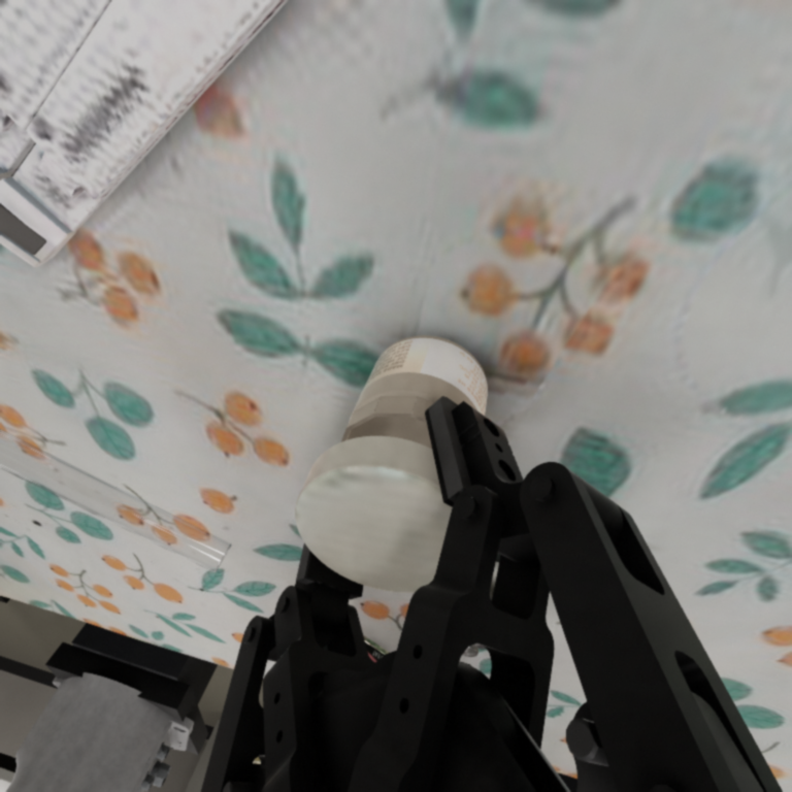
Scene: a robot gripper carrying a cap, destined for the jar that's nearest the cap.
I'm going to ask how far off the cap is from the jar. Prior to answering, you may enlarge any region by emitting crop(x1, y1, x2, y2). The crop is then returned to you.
crop(210, 360, 460, 610)
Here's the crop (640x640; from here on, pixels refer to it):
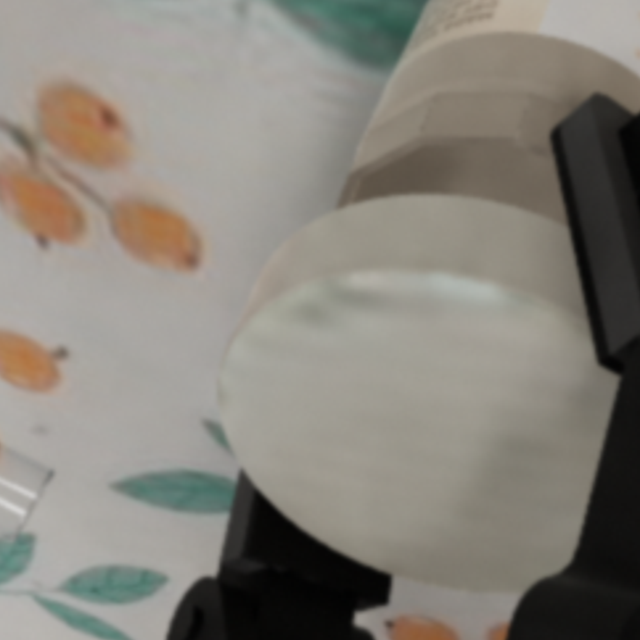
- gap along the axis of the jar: 18.2 mm
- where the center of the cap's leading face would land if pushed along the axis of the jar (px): [498, 262]
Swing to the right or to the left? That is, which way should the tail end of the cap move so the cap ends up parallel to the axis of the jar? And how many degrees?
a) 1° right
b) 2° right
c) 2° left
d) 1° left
c
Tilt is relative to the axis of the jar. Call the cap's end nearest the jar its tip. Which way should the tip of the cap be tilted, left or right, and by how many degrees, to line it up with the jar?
Right, 2 degrees
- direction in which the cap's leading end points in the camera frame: [0.19, -0.56, 0.81]
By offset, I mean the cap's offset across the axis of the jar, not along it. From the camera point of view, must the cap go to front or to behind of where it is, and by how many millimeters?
To behind, 1.9 mm
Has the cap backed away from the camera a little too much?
No
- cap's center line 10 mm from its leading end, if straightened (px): [445, 436]
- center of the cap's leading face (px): [466, 368]
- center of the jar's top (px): [499, 273]
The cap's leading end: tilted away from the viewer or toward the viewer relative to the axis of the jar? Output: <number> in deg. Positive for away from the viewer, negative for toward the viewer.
4
